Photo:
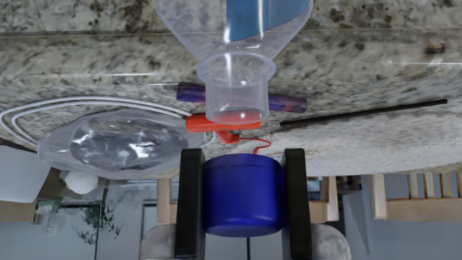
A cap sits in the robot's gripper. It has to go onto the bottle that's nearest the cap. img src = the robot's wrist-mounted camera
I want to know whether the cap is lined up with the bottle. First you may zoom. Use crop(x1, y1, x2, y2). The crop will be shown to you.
crop(150, 40, 370, 260)
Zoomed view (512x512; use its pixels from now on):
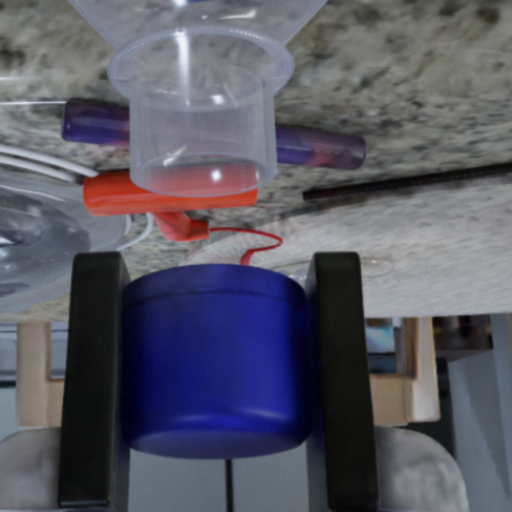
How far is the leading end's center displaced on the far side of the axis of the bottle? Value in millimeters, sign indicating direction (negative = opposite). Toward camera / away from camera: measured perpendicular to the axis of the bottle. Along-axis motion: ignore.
0.5
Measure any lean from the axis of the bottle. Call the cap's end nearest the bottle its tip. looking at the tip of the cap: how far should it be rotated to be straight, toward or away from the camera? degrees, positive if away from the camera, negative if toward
-11°
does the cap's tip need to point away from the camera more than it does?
no
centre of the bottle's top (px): (203, 176)
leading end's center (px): (211, 299)
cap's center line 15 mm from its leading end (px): (213, 390)
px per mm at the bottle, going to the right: 5.8
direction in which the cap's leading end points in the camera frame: [-0.01, -0.89, 0.45]
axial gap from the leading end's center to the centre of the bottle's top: 21.1 mm
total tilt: 11°
